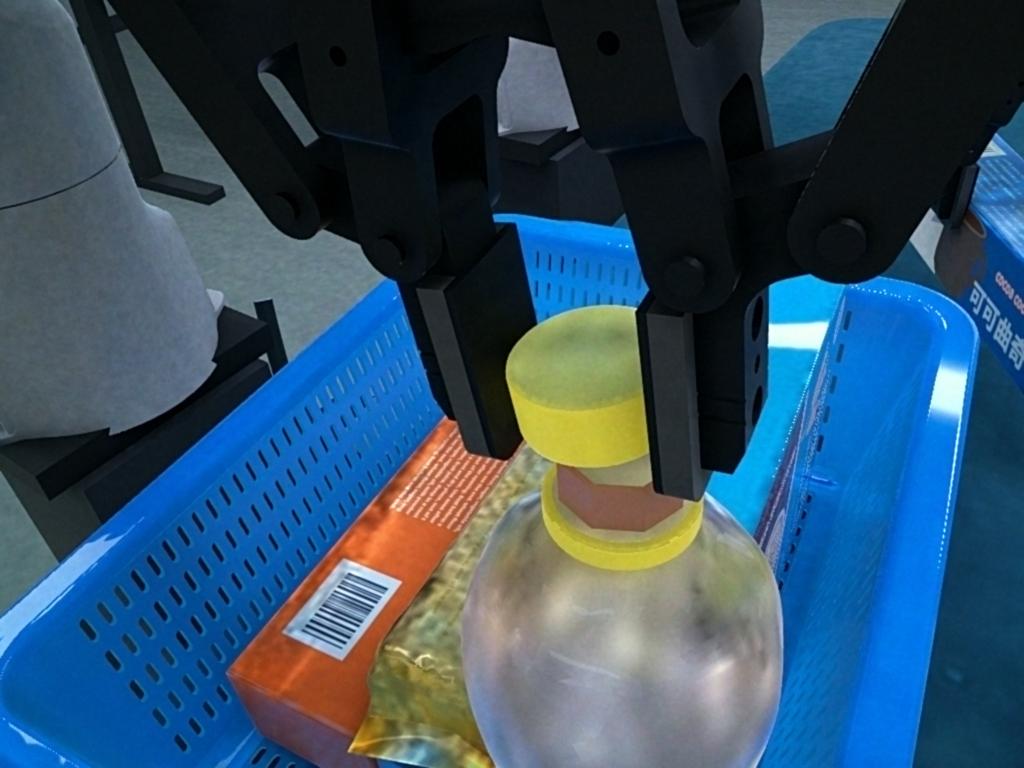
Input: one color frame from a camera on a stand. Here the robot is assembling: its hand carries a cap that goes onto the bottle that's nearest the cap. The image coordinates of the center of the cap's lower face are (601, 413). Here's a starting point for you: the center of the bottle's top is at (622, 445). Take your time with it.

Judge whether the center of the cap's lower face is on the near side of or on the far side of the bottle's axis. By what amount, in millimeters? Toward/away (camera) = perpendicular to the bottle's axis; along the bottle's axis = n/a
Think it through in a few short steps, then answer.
Lower end at (601, 413), bottle at (622, 445)
Gap along the axis ≈ 5.7 mm
Pushed straight on, it lands at (602, 437)
Its miss has a component of 8.1 px to the far side
Scale that way ≈ 3.79 px/mm
Offset = 8.1 / 3.79 = 2.1 mm
Final answer: far side, 2.1 mm
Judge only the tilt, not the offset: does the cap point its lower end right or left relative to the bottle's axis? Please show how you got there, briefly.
Lower end at (601, 413)
10 mm back along its center line: (593, 368)
If it were straight, that would be at (601, 368)
The difference has a component of 8.0 px left
At about 5.95 px/mm, that's 8.0 / 5.95 = 1.3 mm
Its top leans asin(1.3 / 10) = 7° that way, so its lower end points right
Final answer: right
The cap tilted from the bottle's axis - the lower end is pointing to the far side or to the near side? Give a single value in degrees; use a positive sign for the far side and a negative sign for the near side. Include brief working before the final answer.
If it were straight, the cap would be seen about 49° from end-on
It's seen about 50° from end-on
Its top leans 50 - 49 = 1° to the far side, so its lower end points to the near side
Final answer: -1
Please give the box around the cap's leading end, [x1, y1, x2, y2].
[520, 362, 686, 471]
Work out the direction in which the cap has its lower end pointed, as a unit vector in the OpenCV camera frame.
[0.21, 0.78, 0.59]
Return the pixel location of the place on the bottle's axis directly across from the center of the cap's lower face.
(622, 421)
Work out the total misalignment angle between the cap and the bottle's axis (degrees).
8 degrees
